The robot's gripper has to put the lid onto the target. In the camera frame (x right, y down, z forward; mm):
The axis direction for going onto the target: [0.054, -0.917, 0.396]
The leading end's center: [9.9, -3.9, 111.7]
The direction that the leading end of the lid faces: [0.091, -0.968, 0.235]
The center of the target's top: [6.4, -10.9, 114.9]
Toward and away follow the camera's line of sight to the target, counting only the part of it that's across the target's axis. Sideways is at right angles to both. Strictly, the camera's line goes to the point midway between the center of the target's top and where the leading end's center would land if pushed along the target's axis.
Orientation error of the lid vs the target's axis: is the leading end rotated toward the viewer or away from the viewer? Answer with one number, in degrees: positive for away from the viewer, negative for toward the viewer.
-10
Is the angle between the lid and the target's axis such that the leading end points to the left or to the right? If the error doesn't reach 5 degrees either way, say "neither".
neither
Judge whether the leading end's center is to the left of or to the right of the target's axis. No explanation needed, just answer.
Right
